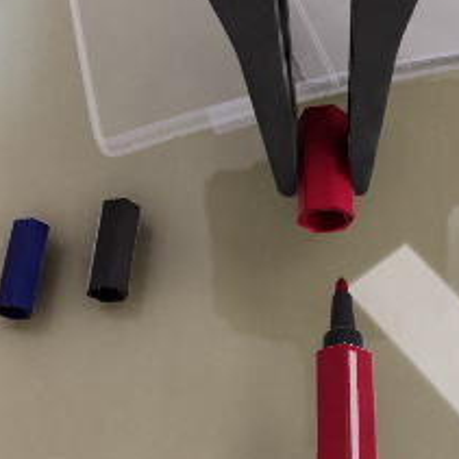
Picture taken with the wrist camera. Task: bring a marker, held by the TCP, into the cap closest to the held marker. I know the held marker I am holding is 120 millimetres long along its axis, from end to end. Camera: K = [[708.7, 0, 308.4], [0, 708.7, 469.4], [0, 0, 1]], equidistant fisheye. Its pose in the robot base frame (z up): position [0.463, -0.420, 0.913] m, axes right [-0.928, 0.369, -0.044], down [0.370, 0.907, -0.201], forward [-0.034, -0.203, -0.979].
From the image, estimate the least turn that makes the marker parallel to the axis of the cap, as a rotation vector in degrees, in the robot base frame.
[-9, 4, 0]
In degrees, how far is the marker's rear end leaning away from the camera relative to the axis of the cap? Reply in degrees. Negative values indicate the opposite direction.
-10
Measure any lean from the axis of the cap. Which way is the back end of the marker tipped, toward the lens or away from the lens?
Toward the lens
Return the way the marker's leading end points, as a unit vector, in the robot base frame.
[-0.36, -0.92, -0.15]
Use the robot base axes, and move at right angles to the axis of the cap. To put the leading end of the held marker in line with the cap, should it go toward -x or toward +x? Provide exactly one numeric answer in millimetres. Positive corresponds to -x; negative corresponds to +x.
-2.6
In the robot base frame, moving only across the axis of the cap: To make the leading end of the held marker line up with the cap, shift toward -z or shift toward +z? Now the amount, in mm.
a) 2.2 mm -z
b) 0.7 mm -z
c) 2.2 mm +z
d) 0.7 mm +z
a
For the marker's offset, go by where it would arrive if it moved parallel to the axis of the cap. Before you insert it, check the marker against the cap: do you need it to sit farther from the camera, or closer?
Farther
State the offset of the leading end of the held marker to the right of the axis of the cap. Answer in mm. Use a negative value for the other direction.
2.8
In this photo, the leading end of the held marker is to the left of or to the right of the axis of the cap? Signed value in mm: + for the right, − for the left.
2.8
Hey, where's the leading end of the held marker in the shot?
[341, 277]
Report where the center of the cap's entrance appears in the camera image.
[325, 220]
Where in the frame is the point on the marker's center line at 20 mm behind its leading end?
[344, 370]
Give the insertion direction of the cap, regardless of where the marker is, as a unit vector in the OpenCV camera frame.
[-0.01, -0.98, 0.18]
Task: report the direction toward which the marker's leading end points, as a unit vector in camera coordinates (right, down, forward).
[0.00, -0.94, 0.34]
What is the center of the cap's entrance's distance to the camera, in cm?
14.3 cm
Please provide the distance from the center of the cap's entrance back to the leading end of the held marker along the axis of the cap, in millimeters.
13.7 mm
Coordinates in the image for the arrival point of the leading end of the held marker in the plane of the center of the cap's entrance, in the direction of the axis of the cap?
[339, 214]
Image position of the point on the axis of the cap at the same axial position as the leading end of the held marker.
[326, 282]
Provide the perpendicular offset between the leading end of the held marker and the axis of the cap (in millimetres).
3.6 mm
